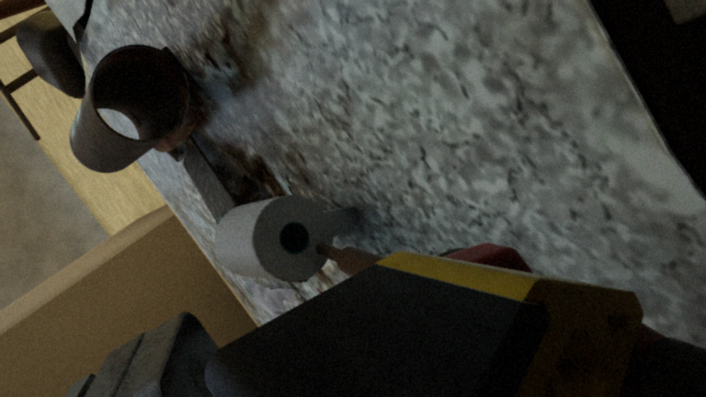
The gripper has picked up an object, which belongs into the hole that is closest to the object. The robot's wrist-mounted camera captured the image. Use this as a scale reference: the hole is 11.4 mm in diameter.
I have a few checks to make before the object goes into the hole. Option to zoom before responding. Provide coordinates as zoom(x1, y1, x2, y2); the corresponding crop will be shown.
zoom(280, 190, 380, 290)
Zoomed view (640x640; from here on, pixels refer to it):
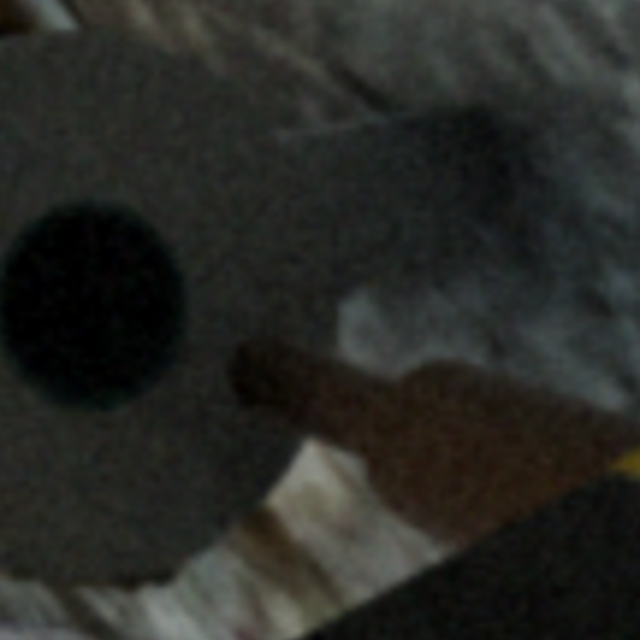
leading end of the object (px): (225, 358)
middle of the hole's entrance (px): (91, 305)
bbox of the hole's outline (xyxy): [2, 212, 177, 399]
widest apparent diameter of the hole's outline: 189 px
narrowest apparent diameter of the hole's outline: 174 px
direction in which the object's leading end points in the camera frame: [-0.43, -0.07, 0.90]

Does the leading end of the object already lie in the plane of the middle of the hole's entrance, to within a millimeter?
yes
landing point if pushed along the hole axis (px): (220, 358)

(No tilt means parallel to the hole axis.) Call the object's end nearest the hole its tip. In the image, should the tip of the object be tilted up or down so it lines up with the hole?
down

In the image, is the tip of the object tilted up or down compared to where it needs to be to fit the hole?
up

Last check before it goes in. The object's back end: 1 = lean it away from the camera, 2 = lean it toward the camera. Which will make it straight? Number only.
1

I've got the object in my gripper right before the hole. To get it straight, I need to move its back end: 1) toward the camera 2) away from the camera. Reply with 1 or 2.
2

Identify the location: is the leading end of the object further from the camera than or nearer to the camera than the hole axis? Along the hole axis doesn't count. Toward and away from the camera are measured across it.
further

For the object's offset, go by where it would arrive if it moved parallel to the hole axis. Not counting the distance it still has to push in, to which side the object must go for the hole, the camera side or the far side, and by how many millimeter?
To the camera side, 8.5 mm.

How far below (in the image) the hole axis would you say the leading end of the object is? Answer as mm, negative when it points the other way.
3.5

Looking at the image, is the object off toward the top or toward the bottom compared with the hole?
It's off toward the bottom of the image.
